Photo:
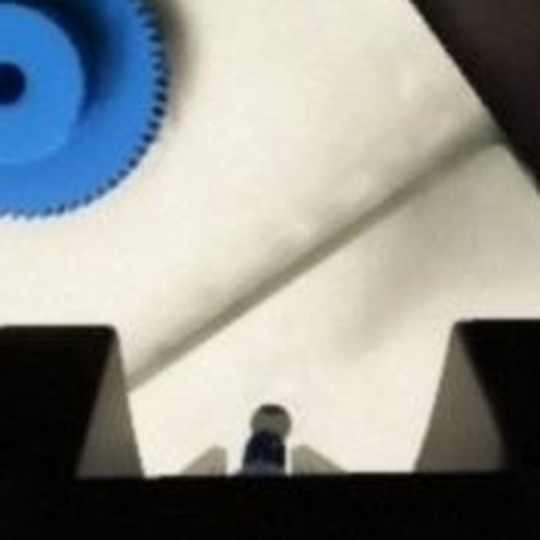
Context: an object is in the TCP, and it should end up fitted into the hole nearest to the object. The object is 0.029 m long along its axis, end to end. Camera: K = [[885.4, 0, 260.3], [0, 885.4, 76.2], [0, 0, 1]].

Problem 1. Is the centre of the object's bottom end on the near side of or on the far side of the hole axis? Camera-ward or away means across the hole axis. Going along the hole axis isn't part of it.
near side
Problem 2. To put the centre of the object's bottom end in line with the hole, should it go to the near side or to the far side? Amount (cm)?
0.4 cm to the far side
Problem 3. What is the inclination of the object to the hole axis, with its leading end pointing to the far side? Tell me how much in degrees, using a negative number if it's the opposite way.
5
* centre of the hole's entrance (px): [271, 424]
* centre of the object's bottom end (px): [265, 450]
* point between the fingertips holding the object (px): [255, 466]
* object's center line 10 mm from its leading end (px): [263, 472]
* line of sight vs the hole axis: 25°
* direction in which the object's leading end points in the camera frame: [0.04, 0.02, 1.00]
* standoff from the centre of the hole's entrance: 2.0 cm
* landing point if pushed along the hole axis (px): [269, 405]
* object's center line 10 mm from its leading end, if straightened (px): [263, 477]
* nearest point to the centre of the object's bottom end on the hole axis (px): [267, 471]
